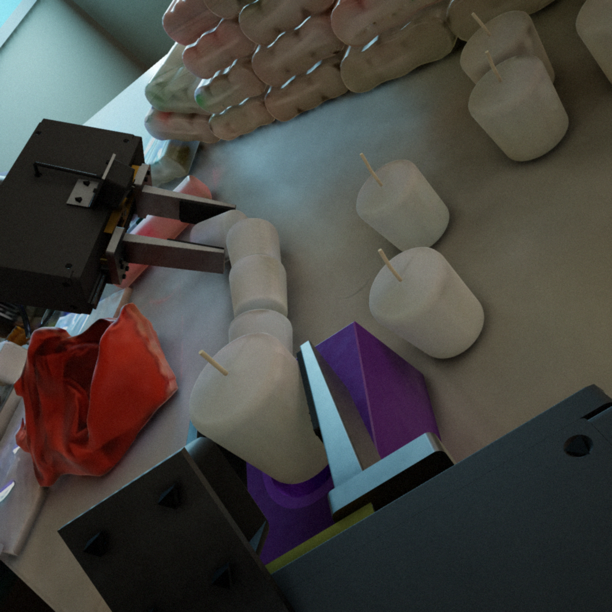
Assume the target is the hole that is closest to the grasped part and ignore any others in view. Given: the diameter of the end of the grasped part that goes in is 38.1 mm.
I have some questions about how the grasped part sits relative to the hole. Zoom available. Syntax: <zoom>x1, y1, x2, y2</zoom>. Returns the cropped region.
<zoom>140, 300, 440, 600</zoom>
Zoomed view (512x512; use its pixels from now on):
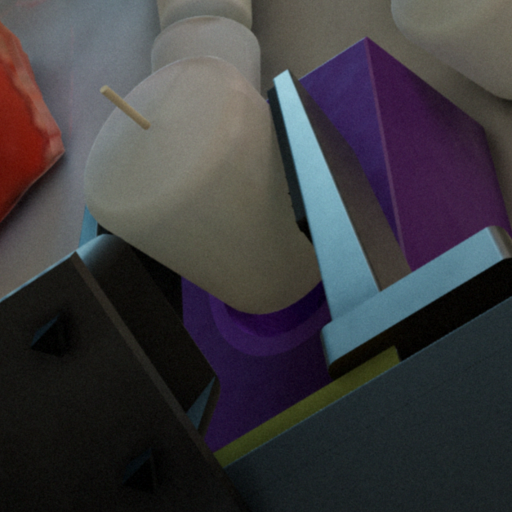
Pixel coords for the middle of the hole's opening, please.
(283, 248)
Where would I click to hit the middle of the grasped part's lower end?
(284, 241)
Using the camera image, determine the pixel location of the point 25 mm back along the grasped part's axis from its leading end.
(211, 180)
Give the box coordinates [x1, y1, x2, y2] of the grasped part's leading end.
[220, 172, 351, 316]
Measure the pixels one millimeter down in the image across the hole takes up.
4.6
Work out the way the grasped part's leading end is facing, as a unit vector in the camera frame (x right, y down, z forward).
[0.58, 0.61, 0.54]
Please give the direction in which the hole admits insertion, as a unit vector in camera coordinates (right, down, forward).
[0.67, 0.50, 0.56]
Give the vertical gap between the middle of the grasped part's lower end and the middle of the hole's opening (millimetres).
6.2
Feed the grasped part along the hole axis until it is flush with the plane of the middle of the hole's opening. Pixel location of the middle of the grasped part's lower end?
(303, 251)
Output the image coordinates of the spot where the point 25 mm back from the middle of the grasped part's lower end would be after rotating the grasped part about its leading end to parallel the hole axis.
(199, 196)
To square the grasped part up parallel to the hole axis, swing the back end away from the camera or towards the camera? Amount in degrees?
1° away
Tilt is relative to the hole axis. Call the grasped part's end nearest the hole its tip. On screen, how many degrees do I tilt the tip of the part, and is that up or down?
9°, up
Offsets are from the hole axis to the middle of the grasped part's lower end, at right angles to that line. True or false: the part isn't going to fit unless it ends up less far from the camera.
False
